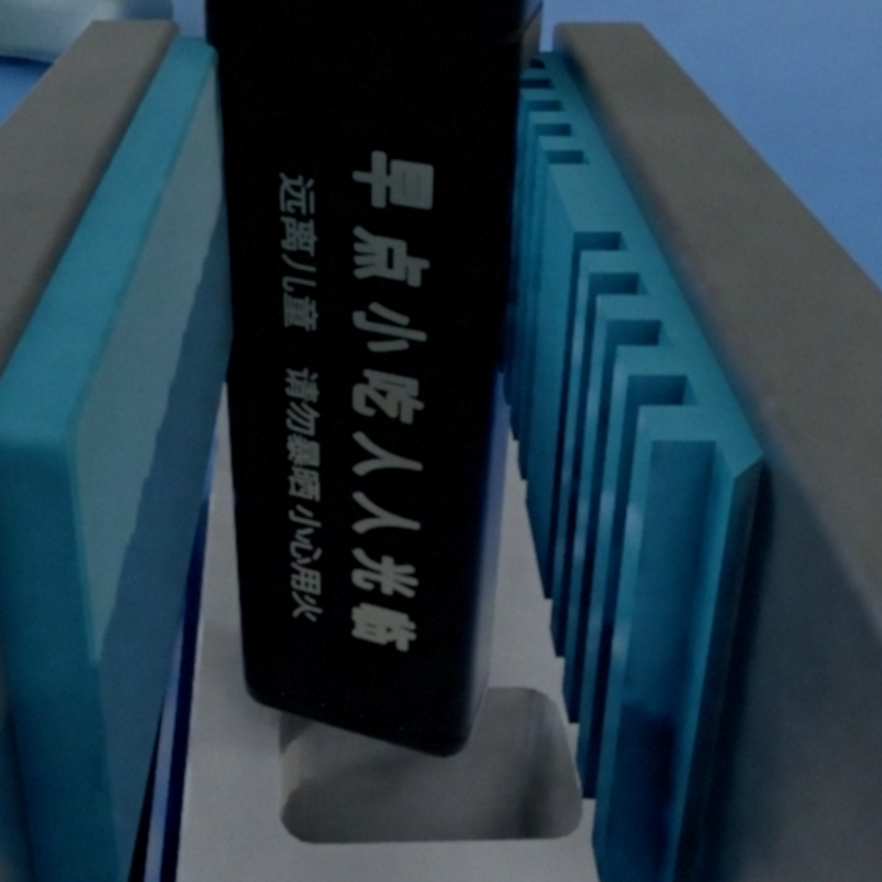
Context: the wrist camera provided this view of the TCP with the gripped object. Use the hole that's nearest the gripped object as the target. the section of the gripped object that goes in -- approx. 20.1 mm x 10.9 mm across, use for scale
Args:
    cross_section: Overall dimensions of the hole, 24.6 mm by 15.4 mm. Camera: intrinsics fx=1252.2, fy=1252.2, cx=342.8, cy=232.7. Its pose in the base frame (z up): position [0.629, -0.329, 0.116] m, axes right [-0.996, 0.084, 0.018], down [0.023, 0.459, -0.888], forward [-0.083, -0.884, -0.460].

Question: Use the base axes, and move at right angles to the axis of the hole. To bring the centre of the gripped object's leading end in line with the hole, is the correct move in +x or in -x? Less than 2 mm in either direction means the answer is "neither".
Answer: -x

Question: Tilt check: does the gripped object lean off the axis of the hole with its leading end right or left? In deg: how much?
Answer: 1.0 degrees right

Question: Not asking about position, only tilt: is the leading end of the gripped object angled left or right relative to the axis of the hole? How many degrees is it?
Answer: 1.0 degrees right

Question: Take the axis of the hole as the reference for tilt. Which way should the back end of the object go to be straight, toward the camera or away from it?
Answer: Away from the camera, by 2.4°.

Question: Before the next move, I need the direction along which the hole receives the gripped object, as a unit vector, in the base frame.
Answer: [0.00, 0.00, -1.00]

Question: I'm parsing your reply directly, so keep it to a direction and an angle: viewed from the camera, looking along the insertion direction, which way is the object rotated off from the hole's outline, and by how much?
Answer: clockwise 21.6°

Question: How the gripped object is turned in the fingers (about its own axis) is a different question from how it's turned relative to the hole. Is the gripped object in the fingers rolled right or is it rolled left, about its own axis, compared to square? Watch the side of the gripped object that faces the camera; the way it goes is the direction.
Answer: Left

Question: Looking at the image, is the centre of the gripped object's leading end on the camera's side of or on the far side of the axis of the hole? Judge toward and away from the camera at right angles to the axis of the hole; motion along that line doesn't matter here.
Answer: Far side

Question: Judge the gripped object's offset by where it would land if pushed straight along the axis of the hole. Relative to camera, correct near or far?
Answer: Near

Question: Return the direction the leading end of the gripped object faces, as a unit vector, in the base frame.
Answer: [-0.02, -0.04, -1.00]
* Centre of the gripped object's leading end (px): (366, 686)
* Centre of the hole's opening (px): (426, 760)
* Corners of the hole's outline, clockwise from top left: (279, 690), (554, 685), (591, 838), (277, 845)
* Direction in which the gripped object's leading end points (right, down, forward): [0.00, 0.87, 0.50]
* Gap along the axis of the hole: 2 mm
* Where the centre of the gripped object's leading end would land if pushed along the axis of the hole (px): (366, 704)
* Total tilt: 2.6 degrees
